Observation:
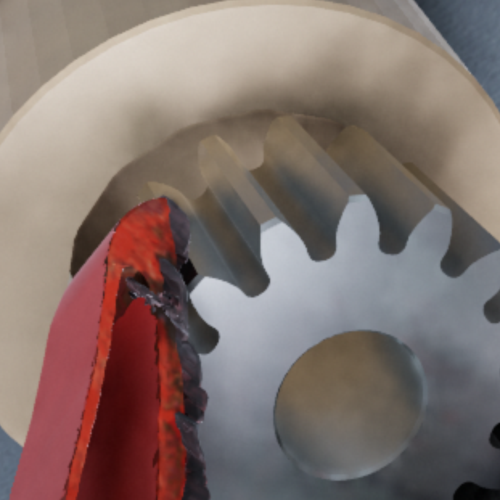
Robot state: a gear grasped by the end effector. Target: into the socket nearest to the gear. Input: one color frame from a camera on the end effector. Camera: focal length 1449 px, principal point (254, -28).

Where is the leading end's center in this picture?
(278, 295)
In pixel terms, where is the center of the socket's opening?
(249, 272)
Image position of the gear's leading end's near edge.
(214, 132)
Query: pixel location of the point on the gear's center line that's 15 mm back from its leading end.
(318, 356)
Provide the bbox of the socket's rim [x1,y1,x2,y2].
[68, 109, 421, 419]
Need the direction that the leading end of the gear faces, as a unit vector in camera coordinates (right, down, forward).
[-0.26, -0.21, 0.94]
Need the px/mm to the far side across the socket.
6.9
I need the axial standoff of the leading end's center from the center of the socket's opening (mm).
10.0
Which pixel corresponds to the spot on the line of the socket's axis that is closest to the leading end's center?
(267, 321)
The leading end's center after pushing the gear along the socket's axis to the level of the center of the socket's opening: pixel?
(259, 247)
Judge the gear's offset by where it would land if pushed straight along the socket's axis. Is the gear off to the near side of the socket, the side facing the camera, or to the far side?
near
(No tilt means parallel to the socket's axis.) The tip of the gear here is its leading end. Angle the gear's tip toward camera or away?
toward
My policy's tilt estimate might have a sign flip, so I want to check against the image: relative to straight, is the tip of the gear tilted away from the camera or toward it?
The tip is tilted away from the camera.
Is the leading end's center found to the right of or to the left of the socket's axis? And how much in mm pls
2.2 mm right
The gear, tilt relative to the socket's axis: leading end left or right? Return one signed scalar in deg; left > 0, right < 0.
6
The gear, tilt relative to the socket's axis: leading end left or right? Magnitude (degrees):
6° left
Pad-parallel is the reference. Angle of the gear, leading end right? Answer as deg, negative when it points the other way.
0
